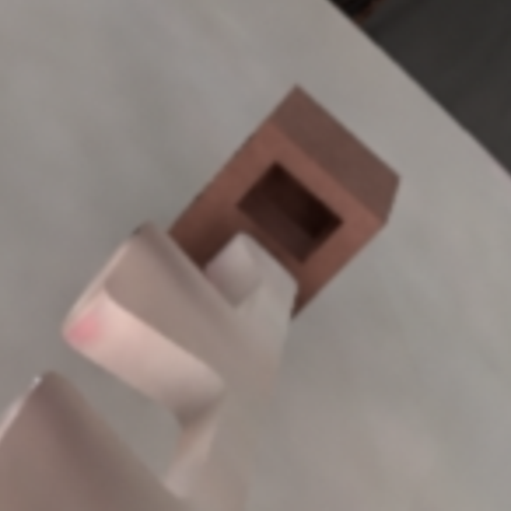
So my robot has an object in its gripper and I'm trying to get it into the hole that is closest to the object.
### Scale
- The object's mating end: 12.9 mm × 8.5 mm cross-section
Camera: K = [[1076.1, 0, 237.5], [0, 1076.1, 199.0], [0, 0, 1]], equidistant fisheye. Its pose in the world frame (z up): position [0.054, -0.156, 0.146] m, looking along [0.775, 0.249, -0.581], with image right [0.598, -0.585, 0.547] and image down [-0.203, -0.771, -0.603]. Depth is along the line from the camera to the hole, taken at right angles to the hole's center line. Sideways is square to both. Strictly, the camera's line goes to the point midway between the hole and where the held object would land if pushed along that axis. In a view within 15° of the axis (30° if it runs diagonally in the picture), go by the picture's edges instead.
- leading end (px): x=252, y=272
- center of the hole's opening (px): x=289, y=213
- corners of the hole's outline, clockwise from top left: x=275, y=159, x=344, y=221, x=302, y=265, x=234, y=205
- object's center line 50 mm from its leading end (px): x=201, y=424
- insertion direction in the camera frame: [0.23, -0.30, 0.92]
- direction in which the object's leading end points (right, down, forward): [0.14, -0.31, 0.94]
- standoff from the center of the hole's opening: 6.5 mm
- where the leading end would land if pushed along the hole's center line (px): x=260, y=258
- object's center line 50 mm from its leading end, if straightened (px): x=164, y=418

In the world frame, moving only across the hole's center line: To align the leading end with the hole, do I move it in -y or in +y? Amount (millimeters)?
+y, 2.3 mm

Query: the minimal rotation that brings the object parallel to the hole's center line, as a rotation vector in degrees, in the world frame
[0, -3, -4]

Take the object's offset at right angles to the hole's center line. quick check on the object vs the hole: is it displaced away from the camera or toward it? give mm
away from the camera, 9.8 mm

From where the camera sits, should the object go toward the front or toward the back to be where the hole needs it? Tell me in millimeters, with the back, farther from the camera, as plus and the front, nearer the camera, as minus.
-9.8 mm

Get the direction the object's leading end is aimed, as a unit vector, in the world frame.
[0.87, 0.39, -0.28]

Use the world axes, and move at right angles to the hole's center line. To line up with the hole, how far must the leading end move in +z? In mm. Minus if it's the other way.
9.4
